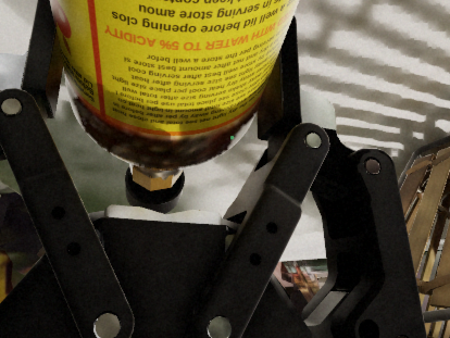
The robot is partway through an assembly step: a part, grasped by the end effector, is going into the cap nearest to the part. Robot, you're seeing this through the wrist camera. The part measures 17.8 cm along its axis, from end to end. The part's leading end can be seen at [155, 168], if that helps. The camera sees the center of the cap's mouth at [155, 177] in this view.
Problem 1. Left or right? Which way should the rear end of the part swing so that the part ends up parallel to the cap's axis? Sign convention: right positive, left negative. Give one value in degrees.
1

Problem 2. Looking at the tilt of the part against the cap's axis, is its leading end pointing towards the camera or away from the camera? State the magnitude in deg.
0°

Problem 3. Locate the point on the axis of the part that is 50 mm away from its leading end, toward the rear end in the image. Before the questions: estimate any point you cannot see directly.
[160, 101]

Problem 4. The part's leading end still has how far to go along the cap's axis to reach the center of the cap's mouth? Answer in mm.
12 mm

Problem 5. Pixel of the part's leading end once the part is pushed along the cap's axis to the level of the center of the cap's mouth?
[154, 180]

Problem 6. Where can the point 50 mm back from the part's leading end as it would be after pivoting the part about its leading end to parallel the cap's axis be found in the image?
[162, 100]
